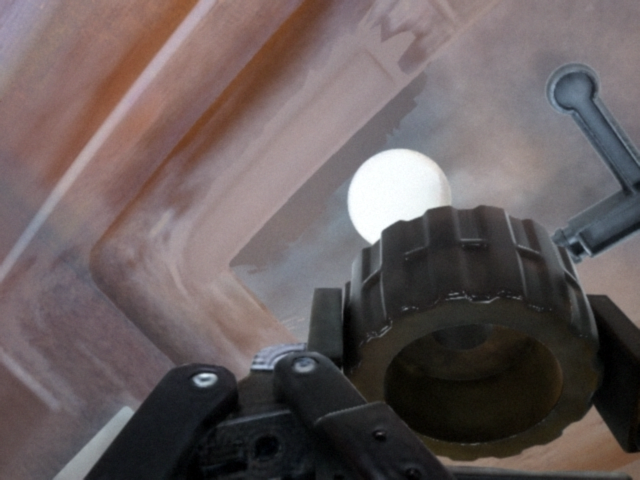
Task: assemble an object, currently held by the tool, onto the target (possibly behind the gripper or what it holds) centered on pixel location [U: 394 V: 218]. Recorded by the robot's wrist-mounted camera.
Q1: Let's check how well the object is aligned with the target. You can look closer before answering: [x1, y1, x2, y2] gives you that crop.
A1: [280, 120, 640, 480]
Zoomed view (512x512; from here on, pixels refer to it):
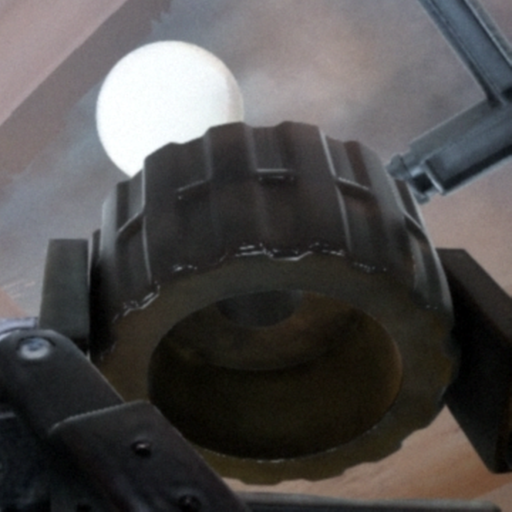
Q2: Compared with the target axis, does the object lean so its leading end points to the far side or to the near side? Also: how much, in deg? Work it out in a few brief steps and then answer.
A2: If it were straight, the object would be seen about 27° from end-on
It's seen about 41° from end-on
Its rear end leans 41 - 27 = 14° to the far side, so its leading end points to the near side
Answer: Near side, 14°
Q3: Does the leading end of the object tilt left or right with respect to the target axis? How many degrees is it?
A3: Left, 7°
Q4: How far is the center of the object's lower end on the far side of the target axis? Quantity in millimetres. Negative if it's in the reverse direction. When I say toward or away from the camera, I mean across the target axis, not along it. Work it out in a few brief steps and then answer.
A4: Leading end at x=252, y=253, target at x=163, y=139
Gap along the axis ≈ 39.8 mm
Pushed straight on, it lands at x=250, y=173
Its miss has a component of 24.9 px to the far side
Scale that way ≈ 4.02 px/mm
Offset = 24.9 / 4.02 = 6.2 mm
Answer: 6.2
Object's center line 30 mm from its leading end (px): x=270, y=374
